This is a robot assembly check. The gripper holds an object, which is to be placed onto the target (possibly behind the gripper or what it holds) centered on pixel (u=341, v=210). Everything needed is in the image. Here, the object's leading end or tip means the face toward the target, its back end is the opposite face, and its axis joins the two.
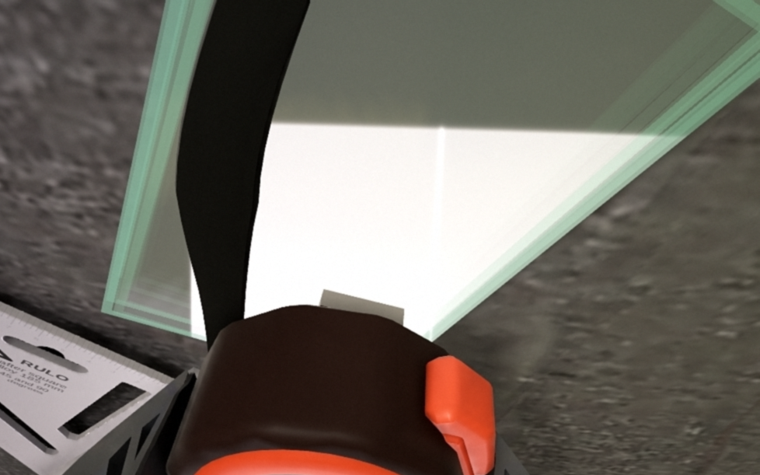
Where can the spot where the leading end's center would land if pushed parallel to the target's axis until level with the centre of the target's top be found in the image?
[302, 223]
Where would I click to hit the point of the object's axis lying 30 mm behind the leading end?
[259, 397]
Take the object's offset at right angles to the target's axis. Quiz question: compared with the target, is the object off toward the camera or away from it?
Away from it
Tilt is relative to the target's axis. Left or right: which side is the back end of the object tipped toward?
Left
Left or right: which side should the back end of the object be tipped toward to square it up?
Right
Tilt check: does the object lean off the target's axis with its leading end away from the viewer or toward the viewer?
Away
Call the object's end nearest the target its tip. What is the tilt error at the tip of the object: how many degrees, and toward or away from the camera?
7° away from the camera
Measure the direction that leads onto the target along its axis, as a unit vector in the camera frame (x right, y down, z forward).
[0.09, -0.78, 0.62]
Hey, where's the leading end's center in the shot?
[292, 271]
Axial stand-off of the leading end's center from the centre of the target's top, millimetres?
13.3 mm
